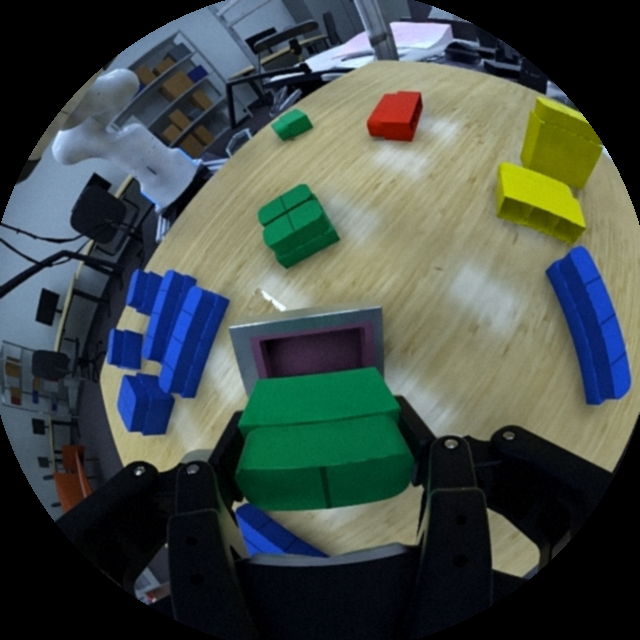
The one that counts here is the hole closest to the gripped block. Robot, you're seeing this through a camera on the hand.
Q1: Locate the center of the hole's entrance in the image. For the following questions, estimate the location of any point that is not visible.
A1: [315, 358]
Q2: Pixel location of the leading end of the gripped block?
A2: [319, 399]
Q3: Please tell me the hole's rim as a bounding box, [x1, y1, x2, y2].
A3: [259, 326, 367, 386]
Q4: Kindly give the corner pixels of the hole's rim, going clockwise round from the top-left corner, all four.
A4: [259, 340], [364, 326], [367, 373], [269, 386]
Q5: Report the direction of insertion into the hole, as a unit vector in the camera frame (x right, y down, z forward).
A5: [-0.05, -0.25, 0.97]
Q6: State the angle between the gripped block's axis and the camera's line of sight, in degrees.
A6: 33.3
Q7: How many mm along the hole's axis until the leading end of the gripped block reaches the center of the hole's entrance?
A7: 25 mm
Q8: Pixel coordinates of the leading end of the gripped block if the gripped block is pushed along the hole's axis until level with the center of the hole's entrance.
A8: [317, 377]
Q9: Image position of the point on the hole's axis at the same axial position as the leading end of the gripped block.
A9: [316, 377]
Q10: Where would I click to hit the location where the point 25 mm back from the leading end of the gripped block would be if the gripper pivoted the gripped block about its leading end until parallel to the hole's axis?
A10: [321, 429]
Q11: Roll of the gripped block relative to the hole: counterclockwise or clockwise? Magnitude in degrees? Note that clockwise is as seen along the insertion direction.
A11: 1.3 deg clockwise
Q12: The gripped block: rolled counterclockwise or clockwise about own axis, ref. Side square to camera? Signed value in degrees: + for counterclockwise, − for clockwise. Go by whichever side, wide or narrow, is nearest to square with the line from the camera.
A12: 2.5
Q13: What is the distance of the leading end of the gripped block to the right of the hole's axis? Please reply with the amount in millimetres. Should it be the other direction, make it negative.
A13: 0
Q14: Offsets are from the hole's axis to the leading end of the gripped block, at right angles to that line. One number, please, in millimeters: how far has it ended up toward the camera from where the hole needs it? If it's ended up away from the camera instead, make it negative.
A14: -14 mm
